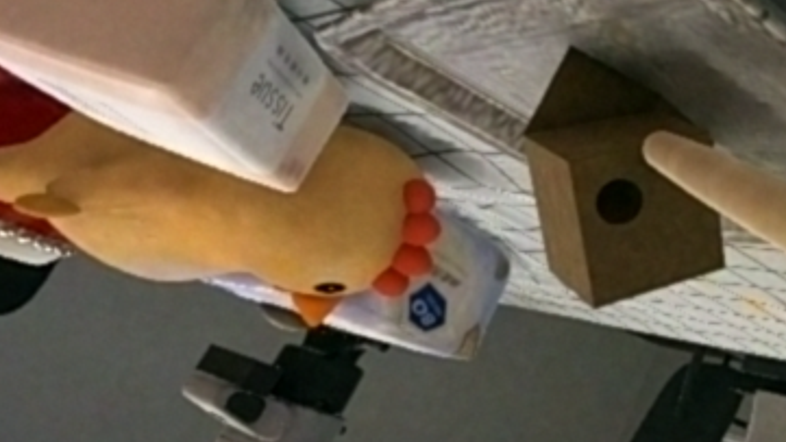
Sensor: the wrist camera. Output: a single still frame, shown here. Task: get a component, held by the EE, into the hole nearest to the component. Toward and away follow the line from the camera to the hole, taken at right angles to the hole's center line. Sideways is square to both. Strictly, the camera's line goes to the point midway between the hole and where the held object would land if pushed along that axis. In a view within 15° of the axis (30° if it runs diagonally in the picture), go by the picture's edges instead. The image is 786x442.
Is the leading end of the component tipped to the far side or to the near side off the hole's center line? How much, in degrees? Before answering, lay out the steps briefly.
If it were straight, the component would be seen about 26° from end-on
It's seen about 17° from end-on
Its tail end leans 26 - 17 = 9° to the near side, so its leading end points to the far side
So: 9° to the far side
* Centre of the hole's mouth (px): (620, 201)
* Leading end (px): (661, 148)
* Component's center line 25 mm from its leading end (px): (684, 160)
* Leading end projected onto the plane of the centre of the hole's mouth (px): (649, 143)
